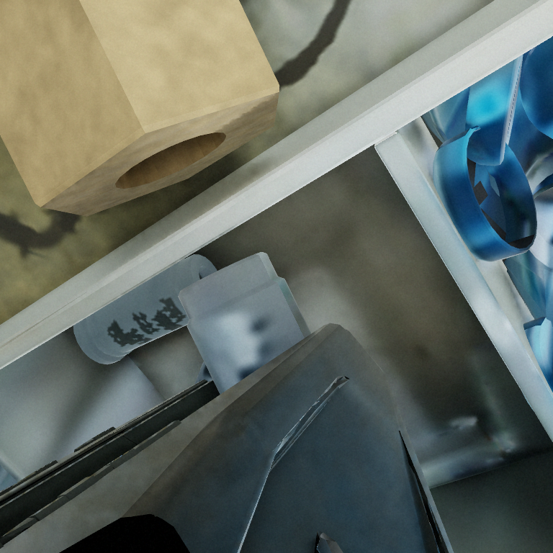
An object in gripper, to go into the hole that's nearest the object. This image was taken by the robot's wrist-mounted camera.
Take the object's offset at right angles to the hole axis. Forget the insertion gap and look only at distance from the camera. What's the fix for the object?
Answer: Move it away from the camera.

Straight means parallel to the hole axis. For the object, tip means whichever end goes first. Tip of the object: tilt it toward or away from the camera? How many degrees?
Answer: Toward, 3.4°
